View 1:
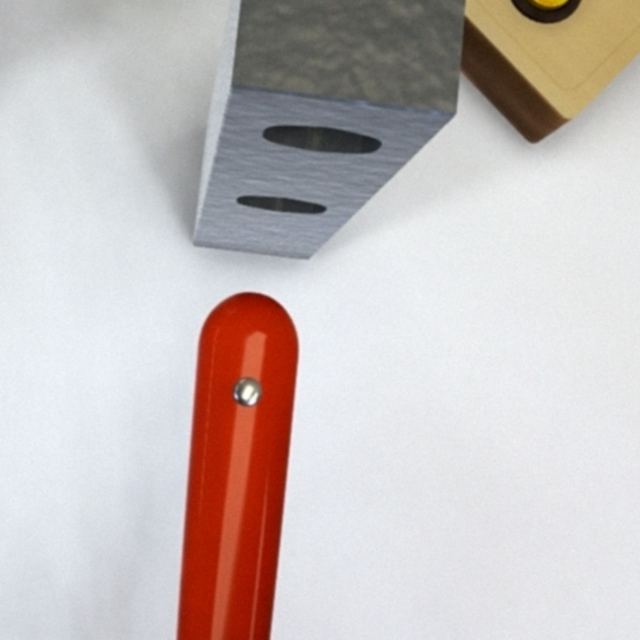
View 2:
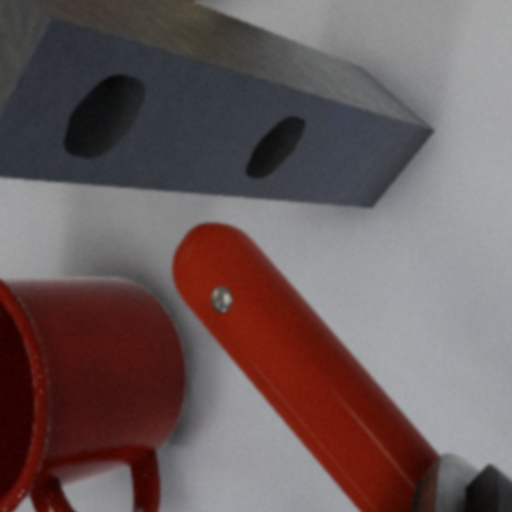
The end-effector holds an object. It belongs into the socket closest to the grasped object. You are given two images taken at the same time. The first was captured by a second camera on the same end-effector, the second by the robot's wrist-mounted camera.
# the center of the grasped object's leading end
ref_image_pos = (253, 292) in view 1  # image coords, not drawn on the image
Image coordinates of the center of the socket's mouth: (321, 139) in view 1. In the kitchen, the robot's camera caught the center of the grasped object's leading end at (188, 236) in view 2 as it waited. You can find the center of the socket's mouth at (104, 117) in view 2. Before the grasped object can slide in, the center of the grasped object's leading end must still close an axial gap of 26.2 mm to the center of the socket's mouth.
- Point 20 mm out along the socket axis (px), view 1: (310, 255)
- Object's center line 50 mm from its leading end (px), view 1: (226, 588)
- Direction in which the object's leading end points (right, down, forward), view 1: [0.08, -0.98, 0.17]
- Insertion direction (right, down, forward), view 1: [0.10, -0.98, 0.17]
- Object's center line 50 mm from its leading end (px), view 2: (358, 432)
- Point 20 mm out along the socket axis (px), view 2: (159, 181)
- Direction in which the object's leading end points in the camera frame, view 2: [-0.60, -0.65, 0.47]
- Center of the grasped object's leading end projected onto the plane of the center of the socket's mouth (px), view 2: (120, 154)
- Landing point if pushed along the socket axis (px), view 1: (268, 147)
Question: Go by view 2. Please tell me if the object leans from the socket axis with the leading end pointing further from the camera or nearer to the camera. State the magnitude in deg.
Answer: Further, 0.6 deg
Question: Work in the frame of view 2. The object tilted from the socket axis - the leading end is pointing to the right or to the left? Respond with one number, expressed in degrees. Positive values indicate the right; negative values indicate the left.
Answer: -1.0
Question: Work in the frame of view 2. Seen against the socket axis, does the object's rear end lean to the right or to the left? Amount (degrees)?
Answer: Right, 1.0 deg
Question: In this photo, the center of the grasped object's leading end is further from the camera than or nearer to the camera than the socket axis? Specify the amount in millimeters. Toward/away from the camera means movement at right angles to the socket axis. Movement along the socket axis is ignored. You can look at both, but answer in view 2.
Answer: Further, 12 mm
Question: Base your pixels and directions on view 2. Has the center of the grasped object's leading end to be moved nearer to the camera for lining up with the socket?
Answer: Yes
